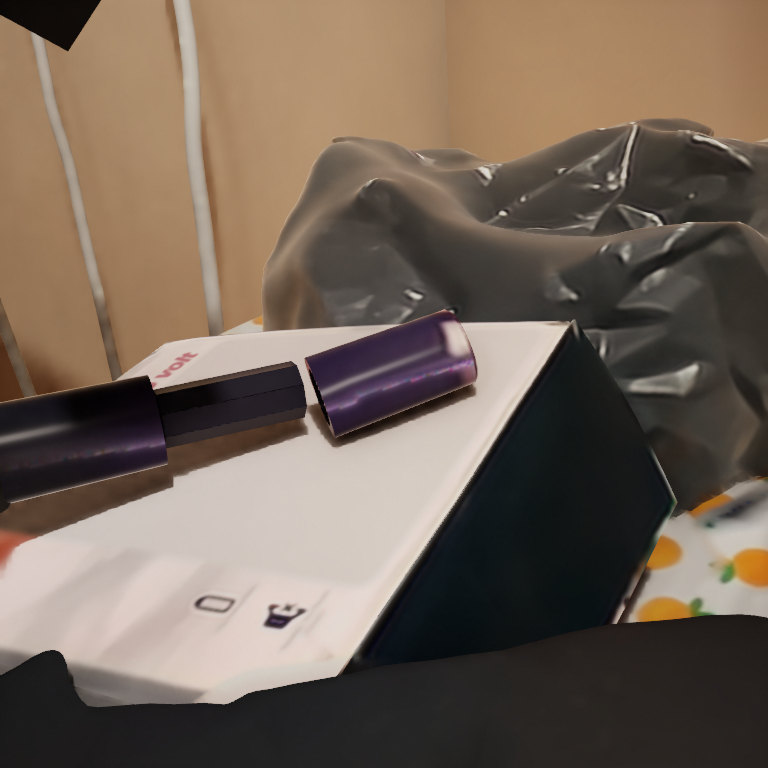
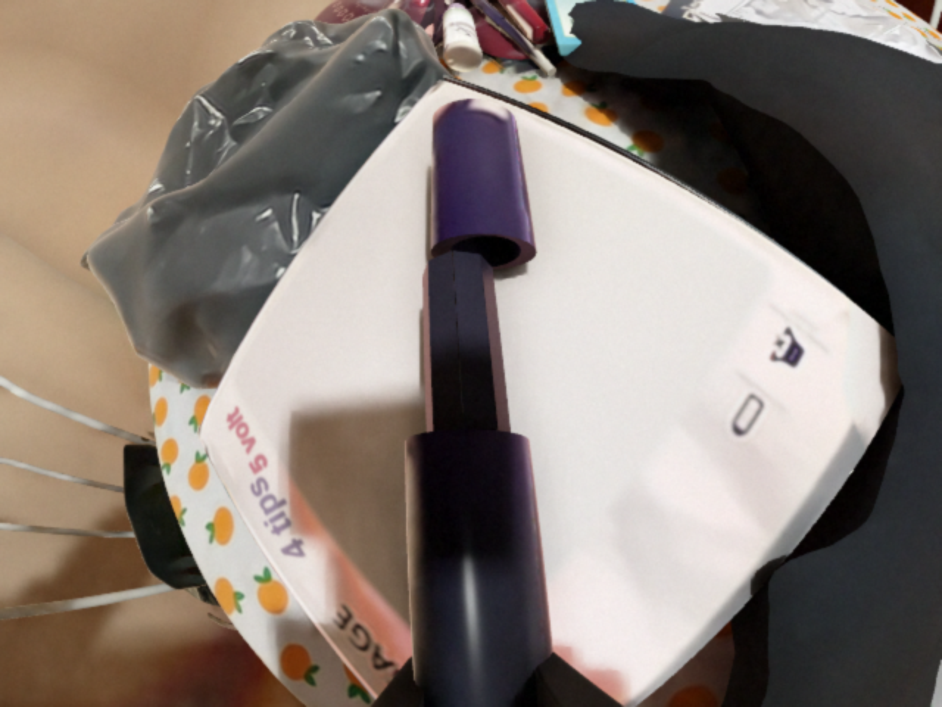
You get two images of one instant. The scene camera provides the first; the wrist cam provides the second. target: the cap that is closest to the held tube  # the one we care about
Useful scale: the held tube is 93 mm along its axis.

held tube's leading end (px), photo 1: [297, 389]
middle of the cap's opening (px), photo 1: [319, 397]
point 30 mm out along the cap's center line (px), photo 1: [197, 441]
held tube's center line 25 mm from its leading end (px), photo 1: [194, 411]
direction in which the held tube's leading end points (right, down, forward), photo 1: [0.93, -0.20, 0.30]
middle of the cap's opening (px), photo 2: [484, 252]
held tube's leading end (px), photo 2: [457, 272]
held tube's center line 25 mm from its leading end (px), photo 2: [465, 393]
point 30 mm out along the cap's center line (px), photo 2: [493, 404]
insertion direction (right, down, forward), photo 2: [-0.05, -0.97, 0.23]
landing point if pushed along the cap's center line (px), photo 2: [456, 254]
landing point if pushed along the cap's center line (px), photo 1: [313, 383]
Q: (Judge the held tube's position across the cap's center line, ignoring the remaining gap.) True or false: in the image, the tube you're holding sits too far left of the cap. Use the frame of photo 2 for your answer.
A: True
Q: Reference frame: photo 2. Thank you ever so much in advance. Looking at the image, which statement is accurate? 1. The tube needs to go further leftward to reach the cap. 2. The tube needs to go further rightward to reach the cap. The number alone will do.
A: 2
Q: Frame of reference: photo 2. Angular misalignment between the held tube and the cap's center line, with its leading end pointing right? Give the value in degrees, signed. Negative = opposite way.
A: -2
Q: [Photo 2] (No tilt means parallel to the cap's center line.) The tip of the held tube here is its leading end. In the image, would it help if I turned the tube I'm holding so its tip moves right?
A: Yes
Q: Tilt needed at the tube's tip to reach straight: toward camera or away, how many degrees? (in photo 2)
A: Toward, 12°
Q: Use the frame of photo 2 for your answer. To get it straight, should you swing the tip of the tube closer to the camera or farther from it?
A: closer
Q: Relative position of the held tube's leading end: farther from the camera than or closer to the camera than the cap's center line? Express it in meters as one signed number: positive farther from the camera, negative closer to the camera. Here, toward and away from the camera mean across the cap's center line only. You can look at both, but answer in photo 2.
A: 0.0003
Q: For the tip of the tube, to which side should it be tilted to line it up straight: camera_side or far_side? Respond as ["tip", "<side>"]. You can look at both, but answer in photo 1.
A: ["tip", "camera_side"]
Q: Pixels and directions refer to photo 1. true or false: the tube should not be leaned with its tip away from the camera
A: true
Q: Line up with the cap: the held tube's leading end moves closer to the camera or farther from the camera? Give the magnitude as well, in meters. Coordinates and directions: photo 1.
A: 0.0042 m closer
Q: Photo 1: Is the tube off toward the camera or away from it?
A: away
